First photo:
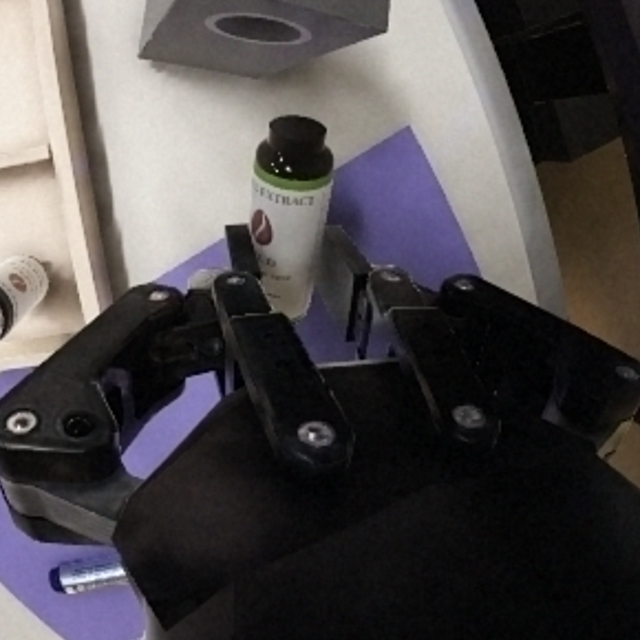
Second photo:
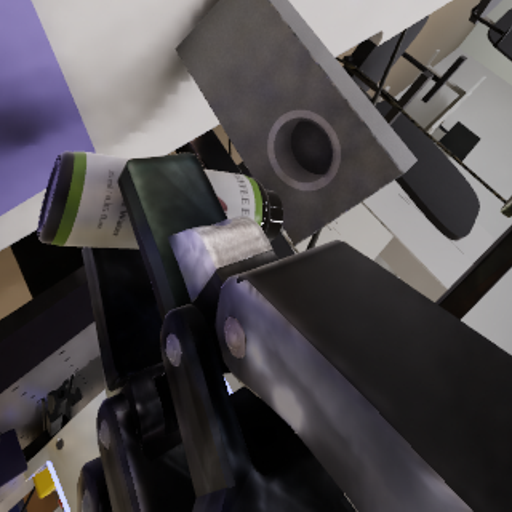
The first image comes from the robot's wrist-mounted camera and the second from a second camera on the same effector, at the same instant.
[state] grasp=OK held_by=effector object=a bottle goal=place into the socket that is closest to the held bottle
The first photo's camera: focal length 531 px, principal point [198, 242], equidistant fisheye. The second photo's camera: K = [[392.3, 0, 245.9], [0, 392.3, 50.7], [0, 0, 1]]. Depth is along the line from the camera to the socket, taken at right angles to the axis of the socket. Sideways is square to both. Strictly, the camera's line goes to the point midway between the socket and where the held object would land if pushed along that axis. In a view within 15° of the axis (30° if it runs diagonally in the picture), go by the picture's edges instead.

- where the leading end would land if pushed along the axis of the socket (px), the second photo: [303, 194]
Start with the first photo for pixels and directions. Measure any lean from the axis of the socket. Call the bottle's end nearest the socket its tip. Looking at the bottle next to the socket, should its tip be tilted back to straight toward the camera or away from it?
Its tip should be tilted back away from the camera.
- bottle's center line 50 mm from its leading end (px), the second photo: [124, 201]
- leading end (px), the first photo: [298, 127]
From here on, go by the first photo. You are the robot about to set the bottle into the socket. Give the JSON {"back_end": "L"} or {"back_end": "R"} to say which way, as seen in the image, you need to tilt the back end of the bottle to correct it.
{"back_end": "L"}
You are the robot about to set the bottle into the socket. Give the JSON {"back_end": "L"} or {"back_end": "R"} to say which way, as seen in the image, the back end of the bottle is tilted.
{"back_end": "R"}
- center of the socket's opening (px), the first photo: [258, 29]
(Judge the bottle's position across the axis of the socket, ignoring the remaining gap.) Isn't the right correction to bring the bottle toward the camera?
No
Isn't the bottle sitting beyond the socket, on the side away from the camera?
No
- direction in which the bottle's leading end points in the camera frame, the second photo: [0.85, 0.27, 0.46]
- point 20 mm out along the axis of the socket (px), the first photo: [249, 93]
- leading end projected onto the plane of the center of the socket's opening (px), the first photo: [310, 27]
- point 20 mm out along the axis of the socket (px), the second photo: [279, 157]
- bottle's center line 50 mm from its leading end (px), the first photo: [281, 265]
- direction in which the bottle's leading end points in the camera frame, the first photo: [0.00, -0.78, -0.62]
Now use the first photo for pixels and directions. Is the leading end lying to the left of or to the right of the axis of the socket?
right
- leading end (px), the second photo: [269, 215]
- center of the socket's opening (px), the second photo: [302, 149]
